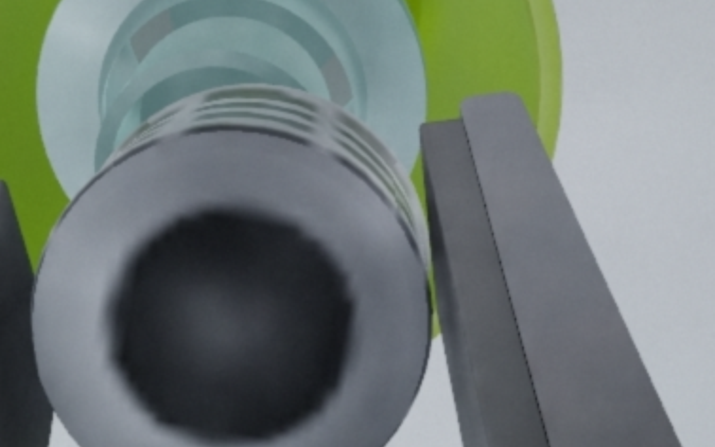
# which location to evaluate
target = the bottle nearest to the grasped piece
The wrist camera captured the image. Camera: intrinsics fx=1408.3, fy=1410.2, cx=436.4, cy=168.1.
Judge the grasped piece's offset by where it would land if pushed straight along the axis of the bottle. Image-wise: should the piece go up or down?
Up

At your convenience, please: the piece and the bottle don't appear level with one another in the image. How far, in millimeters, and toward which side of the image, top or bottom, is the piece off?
Toward the bottom, 5.4 mm

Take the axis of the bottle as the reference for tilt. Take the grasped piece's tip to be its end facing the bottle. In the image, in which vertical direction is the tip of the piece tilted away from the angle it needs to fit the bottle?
Down
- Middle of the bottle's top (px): (216, 169)
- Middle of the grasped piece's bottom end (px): (255, 256)
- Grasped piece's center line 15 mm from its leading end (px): (241, 298)
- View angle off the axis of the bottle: 14 degrees
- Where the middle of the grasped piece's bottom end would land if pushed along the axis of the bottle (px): (258, 230)
